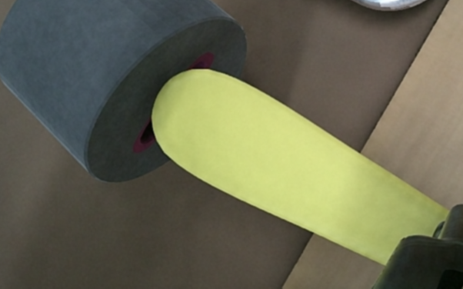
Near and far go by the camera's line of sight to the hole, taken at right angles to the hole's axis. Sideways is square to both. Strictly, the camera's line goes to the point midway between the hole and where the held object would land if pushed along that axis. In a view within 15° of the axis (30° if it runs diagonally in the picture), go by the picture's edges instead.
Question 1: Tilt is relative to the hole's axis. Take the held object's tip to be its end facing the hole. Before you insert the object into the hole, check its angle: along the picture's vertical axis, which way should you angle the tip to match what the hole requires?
Up

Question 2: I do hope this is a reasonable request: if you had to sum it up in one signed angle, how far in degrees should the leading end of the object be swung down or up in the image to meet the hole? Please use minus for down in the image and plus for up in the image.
+12.2°

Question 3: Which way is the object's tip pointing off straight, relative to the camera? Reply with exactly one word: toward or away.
toward

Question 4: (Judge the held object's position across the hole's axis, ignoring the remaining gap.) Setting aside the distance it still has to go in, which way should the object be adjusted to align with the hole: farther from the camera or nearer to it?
Farther

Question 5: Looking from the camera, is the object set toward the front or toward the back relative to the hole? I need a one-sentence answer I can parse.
It is set toward the front.

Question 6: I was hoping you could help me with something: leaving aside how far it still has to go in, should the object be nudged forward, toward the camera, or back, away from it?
back
